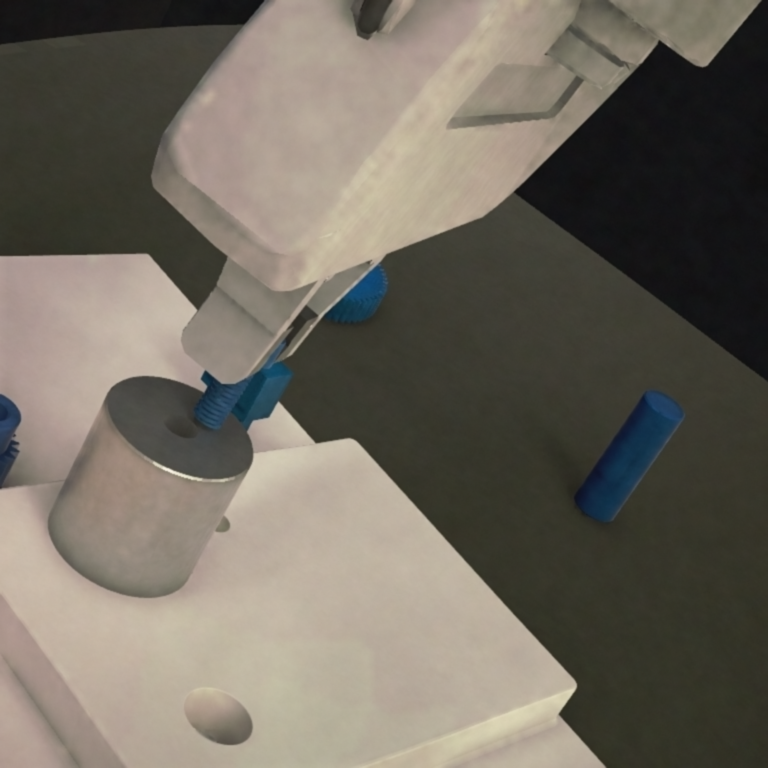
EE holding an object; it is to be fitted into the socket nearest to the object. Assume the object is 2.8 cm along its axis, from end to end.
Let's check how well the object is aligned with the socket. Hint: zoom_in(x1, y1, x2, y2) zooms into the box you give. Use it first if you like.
zoom_in(140, 380, 260, 500)
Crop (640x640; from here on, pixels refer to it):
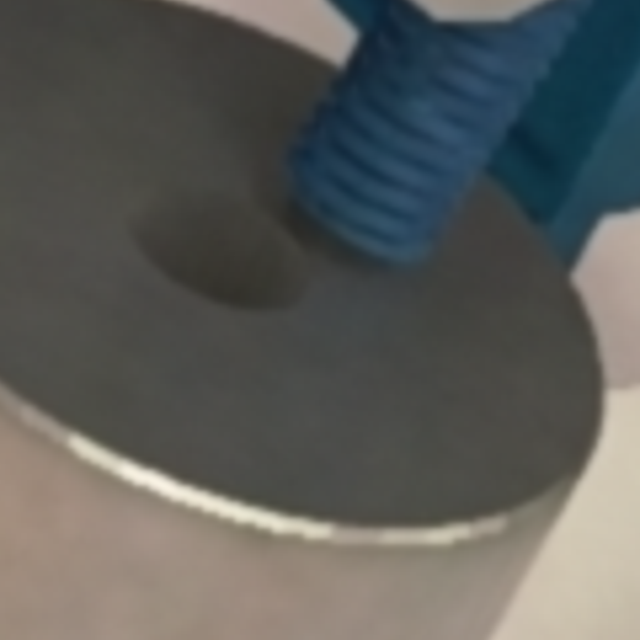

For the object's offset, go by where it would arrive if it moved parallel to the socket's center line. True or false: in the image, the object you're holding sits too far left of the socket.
False

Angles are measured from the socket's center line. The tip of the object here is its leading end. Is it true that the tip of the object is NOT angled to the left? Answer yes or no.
no

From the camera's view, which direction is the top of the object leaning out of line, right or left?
Right

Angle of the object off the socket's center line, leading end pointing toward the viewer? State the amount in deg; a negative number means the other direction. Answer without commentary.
9

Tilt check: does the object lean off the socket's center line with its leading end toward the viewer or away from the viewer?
Toward

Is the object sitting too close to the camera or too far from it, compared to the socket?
Too far

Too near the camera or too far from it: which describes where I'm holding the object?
Too far from it.
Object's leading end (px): (352, 210)
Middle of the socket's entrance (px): (220, 246)
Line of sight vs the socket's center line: 58°
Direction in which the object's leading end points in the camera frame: [-0.53, 0.79, 0.31]
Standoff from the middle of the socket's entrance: 1 mm
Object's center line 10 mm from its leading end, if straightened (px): (439, 44)
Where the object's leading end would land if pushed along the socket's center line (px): (342, 229)
